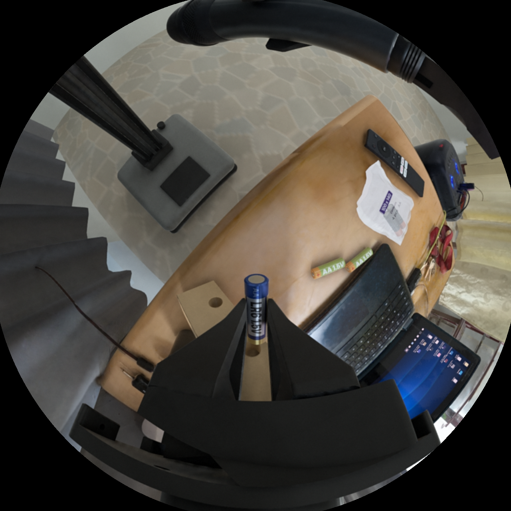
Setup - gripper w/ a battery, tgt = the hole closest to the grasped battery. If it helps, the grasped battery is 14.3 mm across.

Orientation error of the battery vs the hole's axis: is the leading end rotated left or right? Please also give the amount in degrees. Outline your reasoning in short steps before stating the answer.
Leading end at (256, 338)
50 mm back along its center line: (256, 279)
If it were straight, that would be at (256, 288)
The difference has a component of 0.1 px left
At about 1.8 px/mm, that's 0.1 / 1.8 = 0.1 mm
Its back end leans asin(0.1 / 50) = 0° that way
Final answer: 0 deg
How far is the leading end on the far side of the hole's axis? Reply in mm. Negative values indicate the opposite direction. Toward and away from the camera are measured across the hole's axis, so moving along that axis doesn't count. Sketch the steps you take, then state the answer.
Leading end at (256, 338), hole at (251, 348)
Gap along the axis ≈ 19.9 mm
Pushed straight in, it lands at (256, 350)
Its miss has a component of 2.1 px toward the camera
Scale that way ≈ 1.03 px/mm
Offset = 2.1 / 1.03 = 2.0 mm
Final answer: -2.0
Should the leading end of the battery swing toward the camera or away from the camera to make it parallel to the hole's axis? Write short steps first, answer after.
If it were straight, the battery would be seen about 32° from end-on
It's seen about 42° from end-on
Its back end leans 42 - 32 = 10° away from the camera, so its leading end points toward the camera
Final answer: Away
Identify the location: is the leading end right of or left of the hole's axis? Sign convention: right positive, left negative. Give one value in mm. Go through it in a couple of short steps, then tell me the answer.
Leading end at (256, 338), hole at (251, 348)
Gap along the axis ≈ 19.9 mm
Pushed straight in, it lands at (256, 350)
Its miss has a component of 4.9 px right
Scale that way ≈ 1.23 px/mm
Offset = 4.9 / 1.23 = 4.0 mm
Final answer: +4.0
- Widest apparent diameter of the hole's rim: 19 px
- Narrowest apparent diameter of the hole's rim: 15 px
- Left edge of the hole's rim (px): (242, 348)
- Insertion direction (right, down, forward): [0.01, 0.85, 0.53]
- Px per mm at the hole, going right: 1.2
